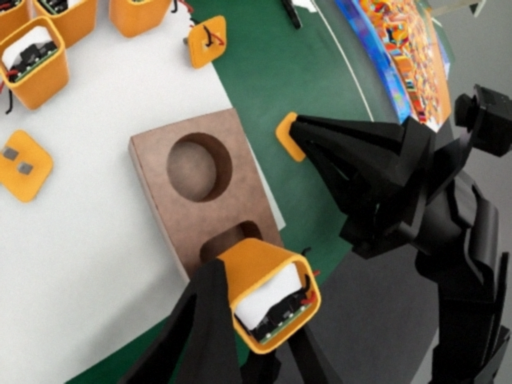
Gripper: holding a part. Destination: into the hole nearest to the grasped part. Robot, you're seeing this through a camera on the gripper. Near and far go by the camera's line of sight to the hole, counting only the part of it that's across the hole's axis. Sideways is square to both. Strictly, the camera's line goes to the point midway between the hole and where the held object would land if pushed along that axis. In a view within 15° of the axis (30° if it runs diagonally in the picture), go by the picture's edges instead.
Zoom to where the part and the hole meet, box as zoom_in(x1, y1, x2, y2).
zoom_in(130, 164, 350, 384)
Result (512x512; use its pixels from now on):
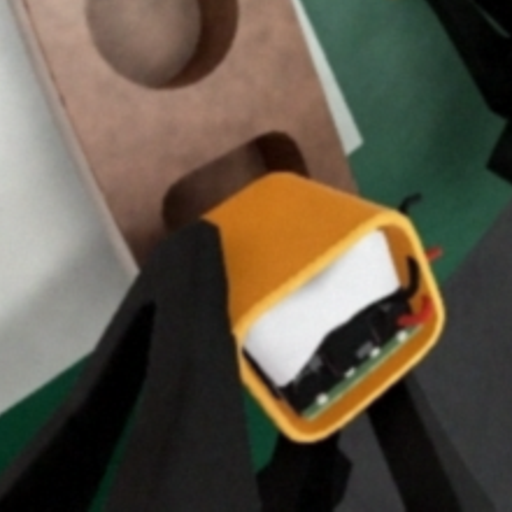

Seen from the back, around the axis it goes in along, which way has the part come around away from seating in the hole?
Counterclockwise

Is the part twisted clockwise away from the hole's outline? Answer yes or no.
No

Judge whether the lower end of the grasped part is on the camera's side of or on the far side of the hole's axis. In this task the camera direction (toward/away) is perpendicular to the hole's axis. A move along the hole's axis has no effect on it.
camera's side

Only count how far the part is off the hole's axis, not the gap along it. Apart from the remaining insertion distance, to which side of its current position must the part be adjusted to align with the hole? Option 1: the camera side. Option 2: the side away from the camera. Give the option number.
2

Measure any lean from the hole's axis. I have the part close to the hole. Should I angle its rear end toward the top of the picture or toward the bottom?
Top

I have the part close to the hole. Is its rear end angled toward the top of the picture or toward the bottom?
Bottom

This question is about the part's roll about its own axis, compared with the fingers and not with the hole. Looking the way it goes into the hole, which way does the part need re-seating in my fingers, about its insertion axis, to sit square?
Counterclockwise

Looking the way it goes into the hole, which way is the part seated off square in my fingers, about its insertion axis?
Clockwise

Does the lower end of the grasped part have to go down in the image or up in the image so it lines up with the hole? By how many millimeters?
up, 7 mm

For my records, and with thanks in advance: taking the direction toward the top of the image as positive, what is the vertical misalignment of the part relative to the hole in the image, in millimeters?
-7 mm

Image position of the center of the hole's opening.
[251, 222]

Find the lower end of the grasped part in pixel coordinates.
[252, 258]

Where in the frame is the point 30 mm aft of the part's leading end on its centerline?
[337, 325]

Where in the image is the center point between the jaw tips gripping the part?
[274, 273]

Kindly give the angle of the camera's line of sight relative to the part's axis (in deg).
34 degrees

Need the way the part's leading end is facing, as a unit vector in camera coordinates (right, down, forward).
[-0.50, -0.07, 0.87]

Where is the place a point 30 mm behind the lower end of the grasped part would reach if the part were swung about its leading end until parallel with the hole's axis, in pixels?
[347, 305]

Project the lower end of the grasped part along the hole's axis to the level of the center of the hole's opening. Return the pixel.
[215, 239]
